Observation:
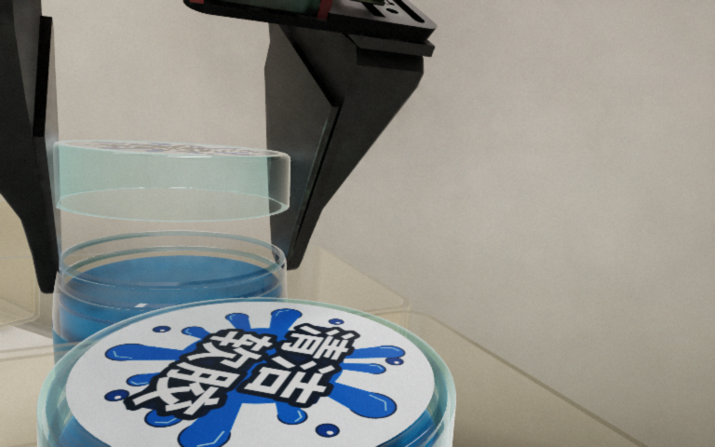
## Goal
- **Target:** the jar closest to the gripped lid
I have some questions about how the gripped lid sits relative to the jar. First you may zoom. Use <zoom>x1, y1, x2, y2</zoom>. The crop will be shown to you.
<zoom>0, 30, 410, 440</zoom>
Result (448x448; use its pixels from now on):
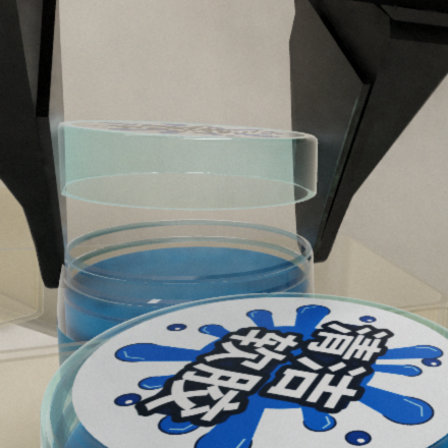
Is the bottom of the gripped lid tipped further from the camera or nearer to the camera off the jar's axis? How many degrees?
1° nearer
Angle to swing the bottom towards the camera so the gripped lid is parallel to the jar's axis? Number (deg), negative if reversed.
-1
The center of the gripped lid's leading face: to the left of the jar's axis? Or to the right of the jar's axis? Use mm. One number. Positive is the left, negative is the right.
0.2
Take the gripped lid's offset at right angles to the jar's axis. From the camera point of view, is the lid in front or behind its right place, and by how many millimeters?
Behind, 3.1 mm
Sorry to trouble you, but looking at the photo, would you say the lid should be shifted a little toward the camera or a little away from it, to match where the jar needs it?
toward
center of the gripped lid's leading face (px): (194, 188)
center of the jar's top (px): (194, 242)
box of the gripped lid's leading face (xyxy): [54, 172, 315, 210]
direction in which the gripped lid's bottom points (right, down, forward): [-0.07, 0.98, 0.17]
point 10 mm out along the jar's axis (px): (194, 206)
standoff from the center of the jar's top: 14.5 mm
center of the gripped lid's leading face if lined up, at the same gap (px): (195, 189)
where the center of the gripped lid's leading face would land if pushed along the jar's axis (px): (194, 239)
